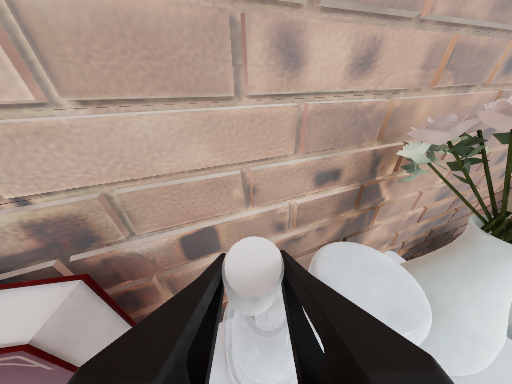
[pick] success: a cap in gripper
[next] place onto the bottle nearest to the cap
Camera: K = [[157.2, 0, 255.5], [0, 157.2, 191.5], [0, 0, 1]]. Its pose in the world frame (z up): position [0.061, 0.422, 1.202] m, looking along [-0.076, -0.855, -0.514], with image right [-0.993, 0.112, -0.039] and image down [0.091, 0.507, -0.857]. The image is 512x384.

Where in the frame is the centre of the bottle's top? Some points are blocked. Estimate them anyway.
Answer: (267, 286)
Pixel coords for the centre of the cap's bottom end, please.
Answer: (252, 281)
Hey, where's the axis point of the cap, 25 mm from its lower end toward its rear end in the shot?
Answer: (253, 266)
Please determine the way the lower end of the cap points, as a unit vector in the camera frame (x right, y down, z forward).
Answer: [-0.03, 0.74, 0.67]
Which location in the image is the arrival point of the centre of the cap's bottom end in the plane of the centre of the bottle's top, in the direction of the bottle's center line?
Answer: (252, 286)
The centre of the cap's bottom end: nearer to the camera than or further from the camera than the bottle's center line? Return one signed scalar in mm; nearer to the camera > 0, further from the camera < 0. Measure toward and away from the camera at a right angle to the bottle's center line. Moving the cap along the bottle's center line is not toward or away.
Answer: -0.3
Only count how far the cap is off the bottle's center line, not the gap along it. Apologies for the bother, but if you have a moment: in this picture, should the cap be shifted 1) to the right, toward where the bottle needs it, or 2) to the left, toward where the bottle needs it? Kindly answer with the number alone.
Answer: 1
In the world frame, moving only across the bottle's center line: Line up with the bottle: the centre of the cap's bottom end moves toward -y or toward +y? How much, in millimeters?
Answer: +y, 1.2 mm
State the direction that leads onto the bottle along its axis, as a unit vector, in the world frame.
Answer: [0.00, 0.00, -1.00]
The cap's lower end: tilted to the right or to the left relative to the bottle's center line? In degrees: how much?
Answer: left, 3.8°
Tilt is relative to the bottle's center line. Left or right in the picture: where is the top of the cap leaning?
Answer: Right
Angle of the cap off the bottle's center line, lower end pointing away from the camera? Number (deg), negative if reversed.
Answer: 11.3
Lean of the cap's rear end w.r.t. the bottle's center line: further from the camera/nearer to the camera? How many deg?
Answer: nearer, 11.3°
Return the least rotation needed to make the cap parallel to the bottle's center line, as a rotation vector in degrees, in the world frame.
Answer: [12, 3, 0]
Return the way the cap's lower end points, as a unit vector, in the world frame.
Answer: [0.05, -0.20, -0.98]
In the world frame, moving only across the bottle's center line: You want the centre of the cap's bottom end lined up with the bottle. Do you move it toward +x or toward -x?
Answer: -x
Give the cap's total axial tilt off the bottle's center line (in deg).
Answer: 11.9°
